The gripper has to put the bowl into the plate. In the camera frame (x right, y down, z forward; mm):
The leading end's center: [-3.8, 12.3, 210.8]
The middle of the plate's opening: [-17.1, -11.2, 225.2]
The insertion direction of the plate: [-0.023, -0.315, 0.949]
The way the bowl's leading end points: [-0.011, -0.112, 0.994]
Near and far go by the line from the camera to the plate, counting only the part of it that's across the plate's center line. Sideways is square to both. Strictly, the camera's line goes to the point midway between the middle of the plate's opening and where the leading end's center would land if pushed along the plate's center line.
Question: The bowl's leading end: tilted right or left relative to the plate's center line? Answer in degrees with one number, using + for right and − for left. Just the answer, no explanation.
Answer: 2

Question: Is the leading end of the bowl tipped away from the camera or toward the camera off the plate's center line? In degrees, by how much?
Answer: away, 12°

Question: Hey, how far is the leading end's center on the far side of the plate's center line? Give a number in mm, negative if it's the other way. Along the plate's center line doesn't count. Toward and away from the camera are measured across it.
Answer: 17

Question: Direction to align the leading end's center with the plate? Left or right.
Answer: left
